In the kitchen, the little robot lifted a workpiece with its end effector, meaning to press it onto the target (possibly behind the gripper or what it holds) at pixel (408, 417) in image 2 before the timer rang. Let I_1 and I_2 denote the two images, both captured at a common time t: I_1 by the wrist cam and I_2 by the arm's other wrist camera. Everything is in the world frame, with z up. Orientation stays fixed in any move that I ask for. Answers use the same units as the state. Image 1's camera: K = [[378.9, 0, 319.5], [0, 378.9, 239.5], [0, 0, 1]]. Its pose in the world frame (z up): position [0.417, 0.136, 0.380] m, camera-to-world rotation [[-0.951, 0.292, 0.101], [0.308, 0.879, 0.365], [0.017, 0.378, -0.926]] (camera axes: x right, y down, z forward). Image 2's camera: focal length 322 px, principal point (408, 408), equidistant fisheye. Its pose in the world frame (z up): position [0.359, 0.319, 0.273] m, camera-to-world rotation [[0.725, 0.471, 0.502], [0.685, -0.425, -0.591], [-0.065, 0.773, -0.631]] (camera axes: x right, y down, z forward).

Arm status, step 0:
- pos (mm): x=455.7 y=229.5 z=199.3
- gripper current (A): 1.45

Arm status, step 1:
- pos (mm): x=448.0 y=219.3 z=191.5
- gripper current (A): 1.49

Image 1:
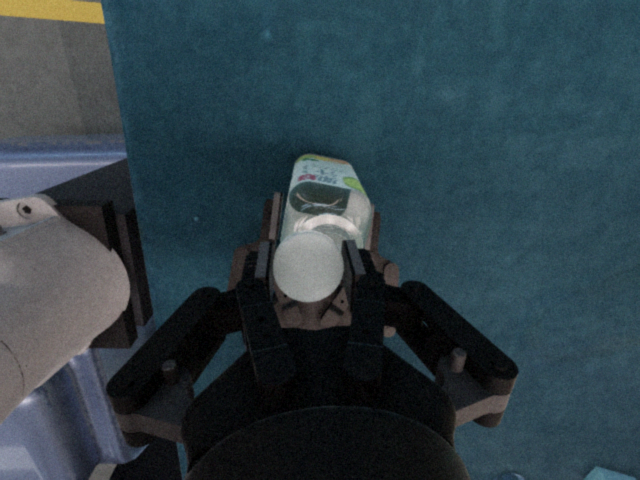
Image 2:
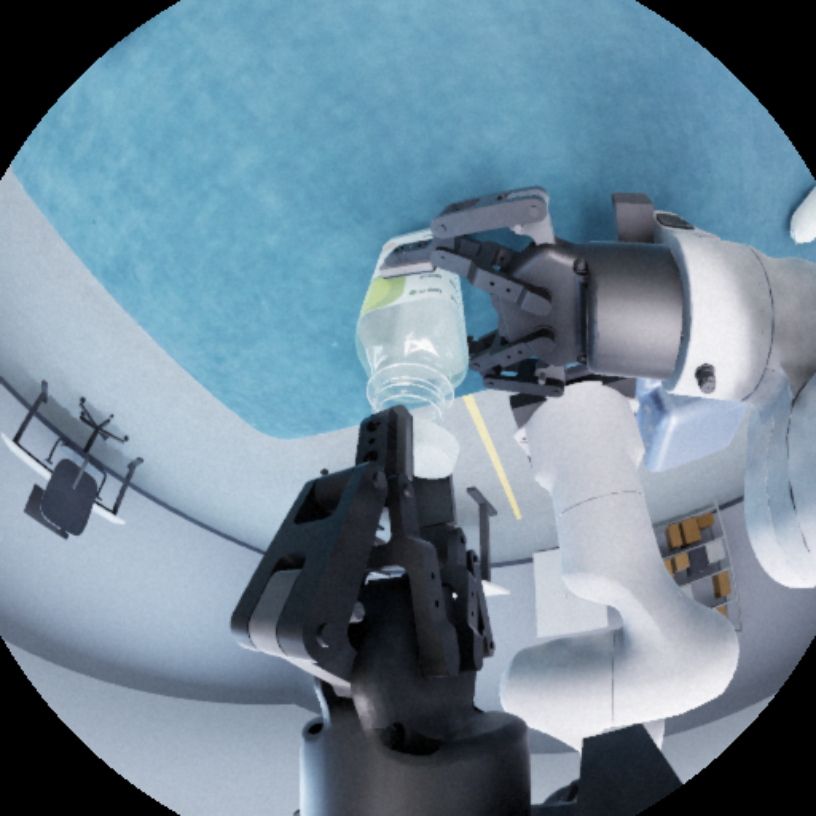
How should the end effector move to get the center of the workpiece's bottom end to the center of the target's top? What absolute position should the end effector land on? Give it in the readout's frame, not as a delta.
x=436.4 y=222.1 z=185.8

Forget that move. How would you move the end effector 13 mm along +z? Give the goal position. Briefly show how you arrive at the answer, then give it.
Now at x=448.0 y=219.3 z=191.5
Move by x=0.0 y=0.0 z=13.0
x: 448.0 + 0.0 = 448.0
y: 219.3 + 0.0 = 219.3
z: 191.5 + 13.0 = 204.5
=> x=448.0 y=219.3 z=204.5
